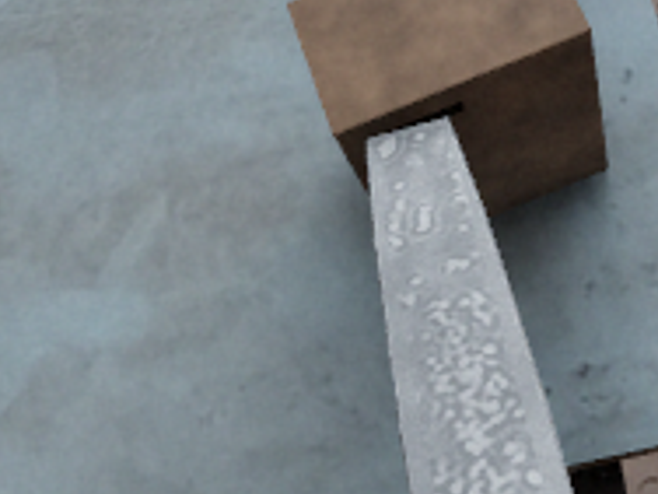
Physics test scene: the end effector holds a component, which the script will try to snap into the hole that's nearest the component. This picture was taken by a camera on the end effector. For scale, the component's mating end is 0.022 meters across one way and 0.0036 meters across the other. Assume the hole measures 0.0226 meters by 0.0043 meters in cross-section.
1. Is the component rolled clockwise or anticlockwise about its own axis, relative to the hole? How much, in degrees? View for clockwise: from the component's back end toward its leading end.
3.6° clockwise
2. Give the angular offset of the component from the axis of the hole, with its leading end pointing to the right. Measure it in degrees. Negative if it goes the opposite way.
+5.6
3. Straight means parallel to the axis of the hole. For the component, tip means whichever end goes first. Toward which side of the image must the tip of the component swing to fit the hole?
Left
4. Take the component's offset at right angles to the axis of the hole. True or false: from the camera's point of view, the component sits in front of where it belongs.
True
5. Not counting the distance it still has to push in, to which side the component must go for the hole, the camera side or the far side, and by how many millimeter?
To the far side, 4 mm.
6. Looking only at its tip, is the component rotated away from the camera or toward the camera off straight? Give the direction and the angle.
Away from the camera, 17.2°
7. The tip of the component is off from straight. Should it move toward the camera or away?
toward
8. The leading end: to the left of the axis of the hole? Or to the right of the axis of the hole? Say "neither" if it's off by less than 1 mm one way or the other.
Left
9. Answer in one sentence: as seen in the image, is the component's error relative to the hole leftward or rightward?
Its error is leftward.
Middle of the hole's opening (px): (418, 124)
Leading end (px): (408, 132)
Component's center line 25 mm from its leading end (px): (426, 212)
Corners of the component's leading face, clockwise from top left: (363, 139), (449, 116), (452, 125), (367, 149)
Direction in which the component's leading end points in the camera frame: [-0.16, -0.69, 0.70]
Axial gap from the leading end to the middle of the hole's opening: 3 mm
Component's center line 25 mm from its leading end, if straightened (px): (445, 227)
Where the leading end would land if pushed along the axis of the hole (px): (403, 120)
